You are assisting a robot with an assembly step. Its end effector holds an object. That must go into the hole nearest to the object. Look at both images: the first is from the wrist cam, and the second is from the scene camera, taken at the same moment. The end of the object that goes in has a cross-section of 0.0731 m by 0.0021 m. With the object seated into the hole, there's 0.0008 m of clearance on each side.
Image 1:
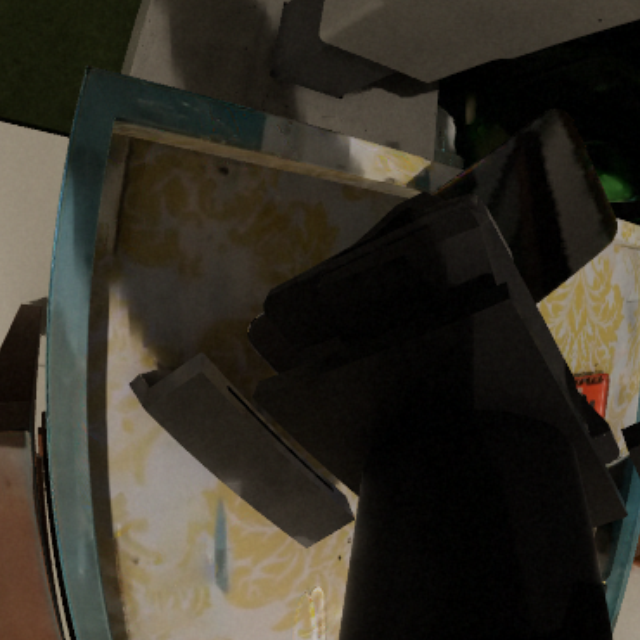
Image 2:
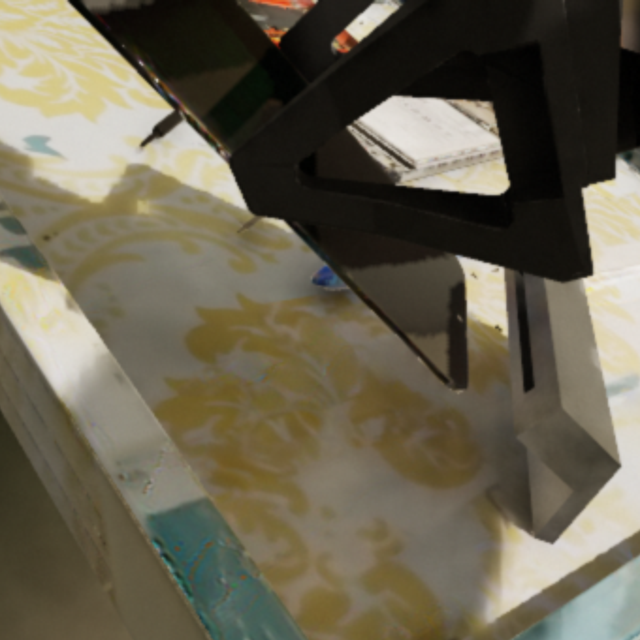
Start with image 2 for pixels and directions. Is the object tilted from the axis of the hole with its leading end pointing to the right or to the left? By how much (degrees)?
Left, 3°
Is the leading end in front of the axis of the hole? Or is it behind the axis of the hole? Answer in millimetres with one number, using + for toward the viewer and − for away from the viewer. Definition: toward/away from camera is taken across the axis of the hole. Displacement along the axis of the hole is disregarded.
9.0
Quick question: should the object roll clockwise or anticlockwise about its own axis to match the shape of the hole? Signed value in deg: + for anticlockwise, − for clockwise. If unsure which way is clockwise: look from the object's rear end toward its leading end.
0
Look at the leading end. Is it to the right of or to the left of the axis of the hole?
Left
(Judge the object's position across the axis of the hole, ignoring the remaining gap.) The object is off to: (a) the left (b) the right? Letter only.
a
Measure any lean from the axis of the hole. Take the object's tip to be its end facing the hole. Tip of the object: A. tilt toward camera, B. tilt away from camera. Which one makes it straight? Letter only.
A
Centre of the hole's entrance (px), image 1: (284, 444)
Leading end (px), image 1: (292, 390)
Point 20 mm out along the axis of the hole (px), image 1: (321, 419)
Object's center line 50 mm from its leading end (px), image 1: (388, 325)
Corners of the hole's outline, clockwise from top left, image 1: (227, 384), (333, 488), (334, 493), (227, 389)
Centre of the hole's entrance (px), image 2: (522, 320)
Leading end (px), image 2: (465, 329)
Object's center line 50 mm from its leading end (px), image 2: (362, 215)
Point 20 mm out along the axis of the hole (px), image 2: (484, 280)
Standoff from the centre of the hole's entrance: 16.8 mm
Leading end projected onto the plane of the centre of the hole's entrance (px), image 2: (498, 361)
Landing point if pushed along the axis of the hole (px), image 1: (261, 411)
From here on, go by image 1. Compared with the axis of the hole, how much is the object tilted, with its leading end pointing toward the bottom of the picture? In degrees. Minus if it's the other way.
-1
